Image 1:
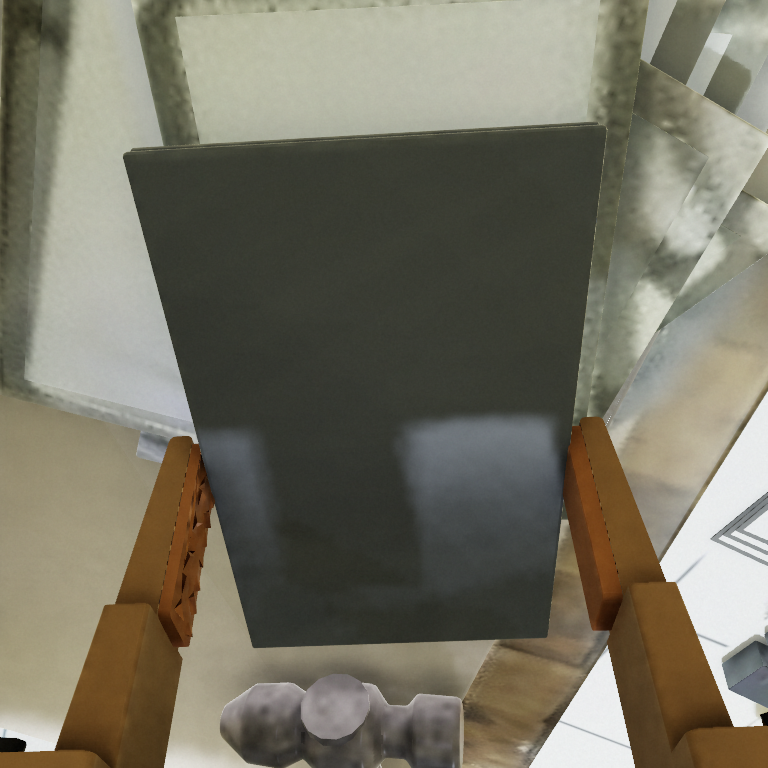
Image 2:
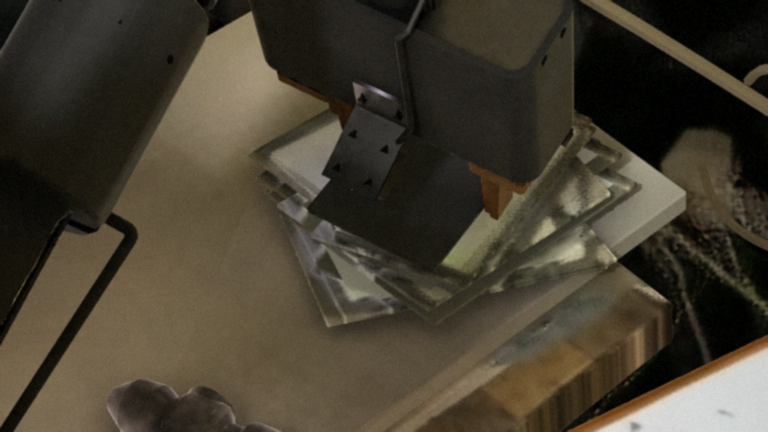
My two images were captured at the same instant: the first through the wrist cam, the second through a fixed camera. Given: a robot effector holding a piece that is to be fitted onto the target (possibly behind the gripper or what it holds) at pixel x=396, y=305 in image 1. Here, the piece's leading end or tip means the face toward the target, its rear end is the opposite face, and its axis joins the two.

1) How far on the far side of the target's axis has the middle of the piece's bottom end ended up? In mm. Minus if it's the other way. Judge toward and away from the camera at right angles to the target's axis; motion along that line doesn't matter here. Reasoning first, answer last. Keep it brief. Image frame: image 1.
Image 1: leading end at (385, 443), target at (396, 305)
Image 2: leading end at (434, 161), target at (455, 179)
Let g be the gap along the axis, d the offset away from image 1's camera, and s the offset to the right in image 1
s ≈ 3.8 mm
In image 1 it looks 25.1 mm out along the axis: 0.49 g + 0.87 d - 0.02 s = 25.1
In image 2 it looks 9.1 mm out along the axis: 0.72 g - 0.46 d - 0.52 s = 9.1
Solving: g = 24.9 mm, d = 14.9 mm
Final answer: +14.9
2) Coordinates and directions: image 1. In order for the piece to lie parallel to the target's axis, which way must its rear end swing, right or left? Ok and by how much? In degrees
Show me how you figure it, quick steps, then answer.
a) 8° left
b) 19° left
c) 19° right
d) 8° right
Leading end at (385, 443)
10 mm back along its center line: (385, 481)
If it were straight, that would be at (377, 479)
The difference has a component of 7.9 px right
At about 5.75 px/mm, that's 7.9 / 5.75 = 1.4 mm
Its rear end leans asin(1.4 / 10) = 8° that way, so its leading end points left
Final answer: a
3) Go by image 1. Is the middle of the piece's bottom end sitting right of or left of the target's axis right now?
Right
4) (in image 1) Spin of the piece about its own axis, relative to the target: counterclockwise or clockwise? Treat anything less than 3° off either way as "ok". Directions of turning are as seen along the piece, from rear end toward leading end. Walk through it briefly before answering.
Across its leading end, its midline runs from (205, 451) to (567, 435)
Matched to the target, that would run from (205, 452) to (567, 435)
So it's rolled about 0°
Final answer: ok
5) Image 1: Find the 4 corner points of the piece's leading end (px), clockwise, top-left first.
(126, 147), (603, 120), (545, 627), (254, 638)
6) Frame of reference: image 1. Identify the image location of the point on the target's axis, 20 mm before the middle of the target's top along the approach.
(382, 359)
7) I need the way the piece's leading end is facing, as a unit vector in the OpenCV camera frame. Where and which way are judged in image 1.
[0.00, -0.59, 0.81]
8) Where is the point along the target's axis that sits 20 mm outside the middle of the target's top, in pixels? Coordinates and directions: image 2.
(452, 148)
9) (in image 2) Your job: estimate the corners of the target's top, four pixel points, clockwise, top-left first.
(445, 73), (597, 125), (466, 293), (309, 233)
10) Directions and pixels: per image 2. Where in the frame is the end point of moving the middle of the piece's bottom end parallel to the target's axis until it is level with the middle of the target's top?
(438, 199)
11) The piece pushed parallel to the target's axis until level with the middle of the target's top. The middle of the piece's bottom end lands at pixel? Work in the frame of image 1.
(400, 370)
